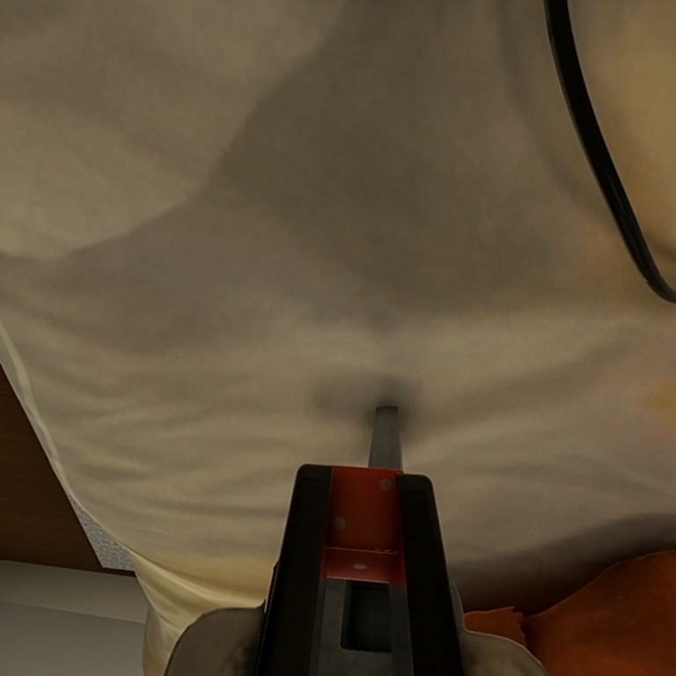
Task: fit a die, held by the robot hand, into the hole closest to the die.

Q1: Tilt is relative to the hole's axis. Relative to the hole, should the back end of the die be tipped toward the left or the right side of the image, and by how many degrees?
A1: Toward the left side, 8 degrees

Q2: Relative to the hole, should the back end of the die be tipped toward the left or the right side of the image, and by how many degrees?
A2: Toward the left side, 8 degrees

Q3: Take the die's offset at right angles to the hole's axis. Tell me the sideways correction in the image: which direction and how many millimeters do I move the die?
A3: Left, 0.6 mm

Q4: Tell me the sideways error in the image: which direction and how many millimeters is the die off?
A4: Right, 0.6 mm

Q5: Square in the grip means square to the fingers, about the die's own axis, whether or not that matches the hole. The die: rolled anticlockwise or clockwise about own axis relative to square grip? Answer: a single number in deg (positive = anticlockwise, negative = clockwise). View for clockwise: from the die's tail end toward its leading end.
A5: 0

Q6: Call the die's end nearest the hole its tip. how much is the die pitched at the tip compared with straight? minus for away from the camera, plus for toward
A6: -9°

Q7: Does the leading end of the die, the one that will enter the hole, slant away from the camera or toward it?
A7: away
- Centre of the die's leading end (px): (360, 540)
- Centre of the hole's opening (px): (377, 610)
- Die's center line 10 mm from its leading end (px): (362, 518)
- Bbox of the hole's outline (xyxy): [339, 573, 413, 655]
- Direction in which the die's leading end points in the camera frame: [0.01, 0.75, 0.66]
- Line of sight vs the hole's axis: 23°
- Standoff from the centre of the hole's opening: 33.0 mm
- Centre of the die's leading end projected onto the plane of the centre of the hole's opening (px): (379, 610)
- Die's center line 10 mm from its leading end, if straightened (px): (353, 513)
